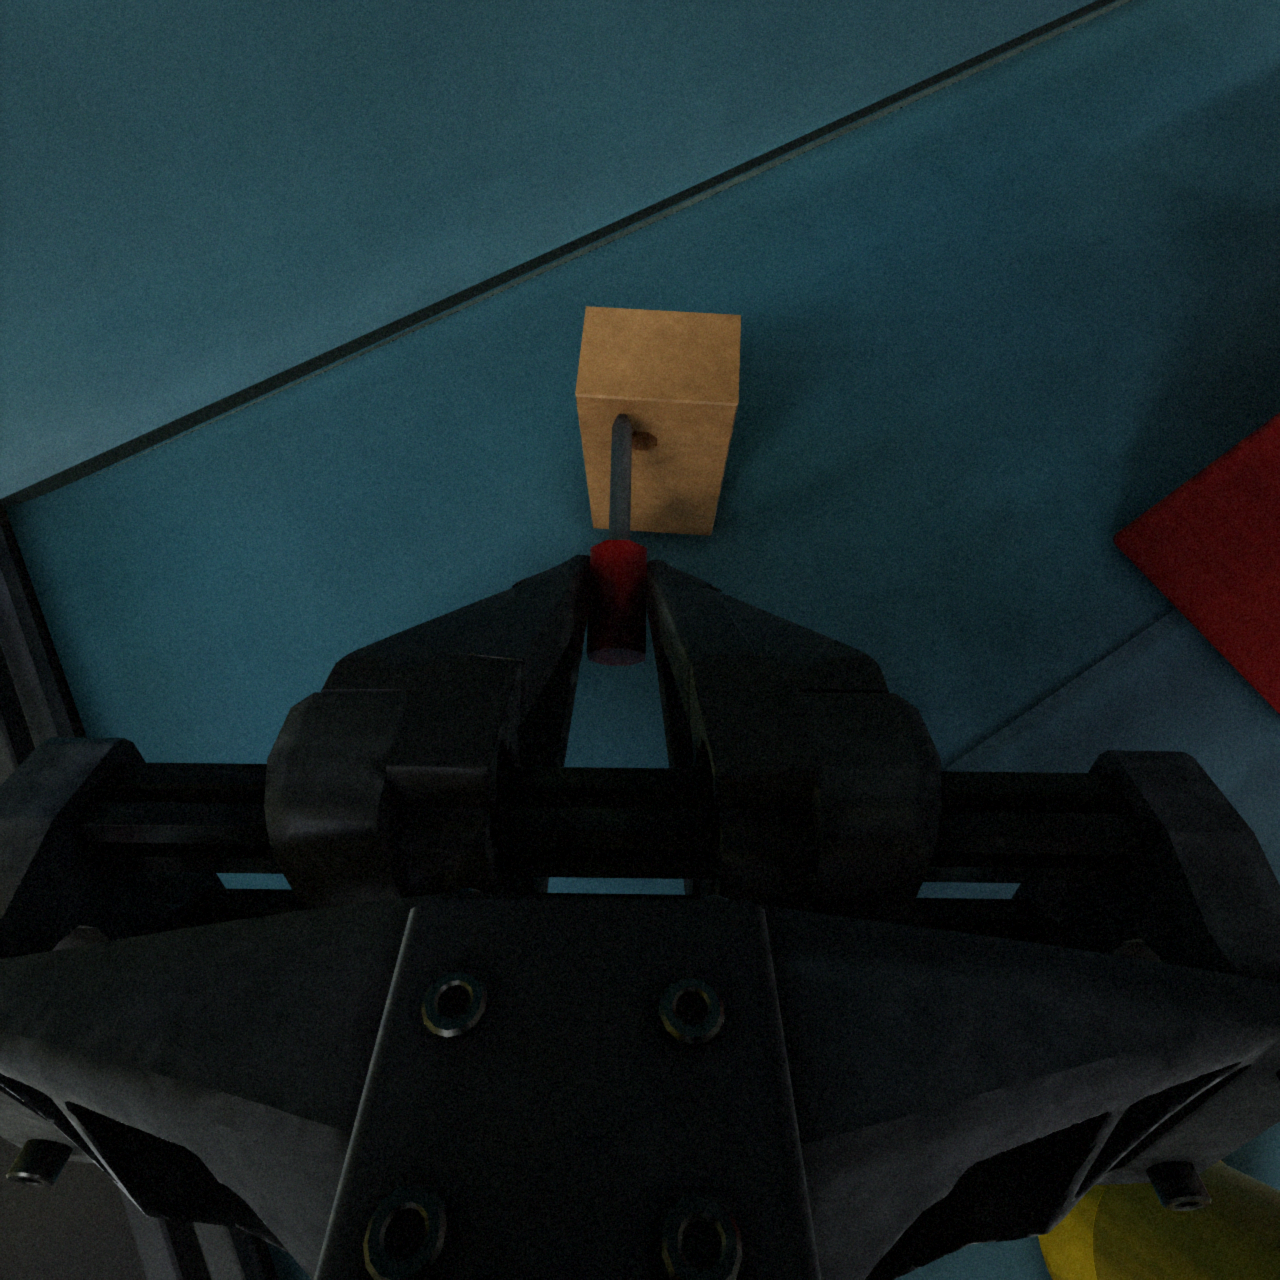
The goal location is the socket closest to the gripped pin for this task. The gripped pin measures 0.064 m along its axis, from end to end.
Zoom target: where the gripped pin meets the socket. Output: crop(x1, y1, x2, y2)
crop(480, 280, 710, 510)
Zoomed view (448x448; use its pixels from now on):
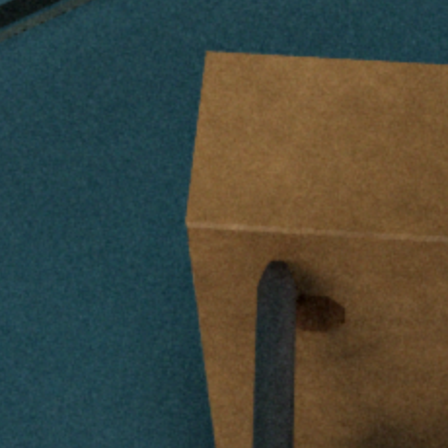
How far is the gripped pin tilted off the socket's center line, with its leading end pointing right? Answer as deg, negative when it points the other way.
-3
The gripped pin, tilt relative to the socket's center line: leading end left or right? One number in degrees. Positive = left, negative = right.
3
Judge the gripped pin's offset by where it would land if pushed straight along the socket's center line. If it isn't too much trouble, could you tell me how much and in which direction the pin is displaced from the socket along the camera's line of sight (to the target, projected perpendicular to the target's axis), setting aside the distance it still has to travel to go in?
11.3 mm toward the camera
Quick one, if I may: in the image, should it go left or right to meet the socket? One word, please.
right
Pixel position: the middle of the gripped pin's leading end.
(277, 264)
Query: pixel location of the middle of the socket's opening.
(314, 314)
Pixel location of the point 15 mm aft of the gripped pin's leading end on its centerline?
(275, 364)
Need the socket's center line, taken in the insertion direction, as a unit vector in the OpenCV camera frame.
[0.07, -0.94, 0.33]
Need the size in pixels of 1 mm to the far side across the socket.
4.3
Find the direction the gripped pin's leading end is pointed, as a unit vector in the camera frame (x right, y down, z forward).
[0.01, -0.94, 0.33]
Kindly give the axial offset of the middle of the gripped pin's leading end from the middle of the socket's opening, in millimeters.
1.0 mm
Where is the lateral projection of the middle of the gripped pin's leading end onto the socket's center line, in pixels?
(314, 319)
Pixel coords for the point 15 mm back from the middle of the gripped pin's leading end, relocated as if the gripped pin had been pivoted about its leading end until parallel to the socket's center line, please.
(268, 364)
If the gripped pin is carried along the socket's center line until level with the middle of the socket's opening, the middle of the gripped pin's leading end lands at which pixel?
(278, 258)
